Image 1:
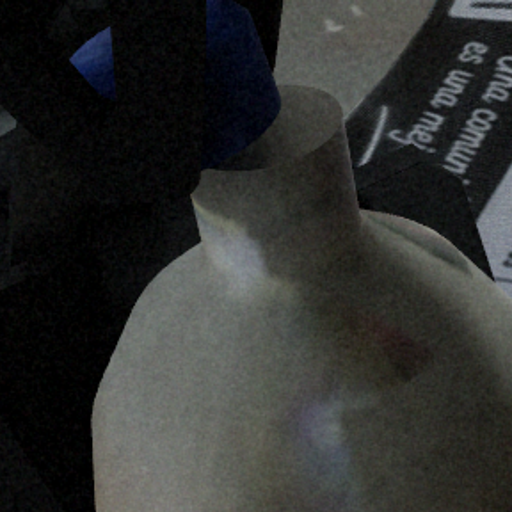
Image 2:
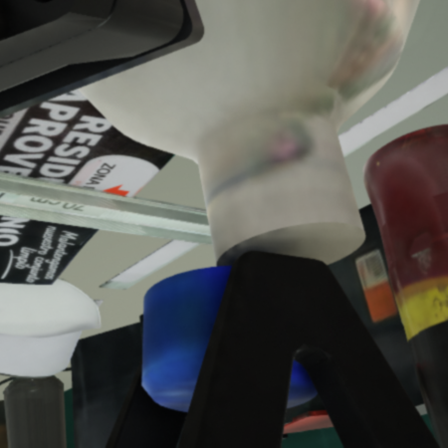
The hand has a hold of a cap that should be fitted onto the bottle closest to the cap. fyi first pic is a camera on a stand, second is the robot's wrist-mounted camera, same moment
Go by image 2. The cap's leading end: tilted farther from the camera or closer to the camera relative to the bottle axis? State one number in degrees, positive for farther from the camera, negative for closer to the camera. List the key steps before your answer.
Leading end at (231, 300)
10 mm back along its center line: (233, 361)
If it were straight, that would be at (242, 362)
The difference has a component of 1.3 px closer to the camera
At about 1.32 px/mm, that's 1.3 / 1.32 = 1.0 mm
Its back end leans asin(1.0 / 10) = 6° that way, so its leading end points farther from the camera
Final answer: +6

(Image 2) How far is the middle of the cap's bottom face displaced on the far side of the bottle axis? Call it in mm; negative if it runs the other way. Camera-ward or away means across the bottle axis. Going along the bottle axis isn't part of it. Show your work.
Image 2: leading end at (231, 300), bottle at (291, 252)
Image 1: leading end at (186, 132), bottle at (259, 126)
Let g be the gap along the axis, d the offset away from image 2's camera, and s the offset to the right in image 2
s ≈ -11.0 mm
In image 2 it looks 5.4 mm out along the axis: 0.95 g + 0.31 d + 0.02 s = 5.4
In image 1 it looks 1.2 mm out along the axis: 0.87 g - 0.48 d + 0.07 s = 1.2
Solving: g = 4.6 mm, d = 4.2 mm
Final answer: +4.2

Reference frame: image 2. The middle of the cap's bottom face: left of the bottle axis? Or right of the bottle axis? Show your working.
Leading end at (231, 300), bottle at (291, 252)
Gap along the axis ≈ 4.5 mm
Pushed straight on, it lands at (226, 274)
Its miss has a component of 67.7 px left
Scale that way ≈ 6.17 px/mm
Offset = 67.7 / 6.17 = 11.0 mm
Final answer: Left

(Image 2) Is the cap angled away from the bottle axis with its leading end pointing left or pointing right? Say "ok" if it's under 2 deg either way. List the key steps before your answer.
Leading end at (231, 300)
10 mm back along its center line: (233, 361)
If it were straight, that would be at (242, 362)
The difference has a component of 8.5 px left
At about 6.42 px/mm, that's 8.5 / 6.42 = 1.3 mm
Its back end leans asin(1.3 / 10) = 7° that way, so its leading end points right
Final answer: Right
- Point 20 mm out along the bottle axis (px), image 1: (234, 2)
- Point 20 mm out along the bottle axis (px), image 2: (320, 379)
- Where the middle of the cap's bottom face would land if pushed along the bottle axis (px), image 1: (192, 159)

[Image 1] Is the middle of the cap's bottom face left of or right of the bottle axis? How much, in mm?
Left, 10.4 mm
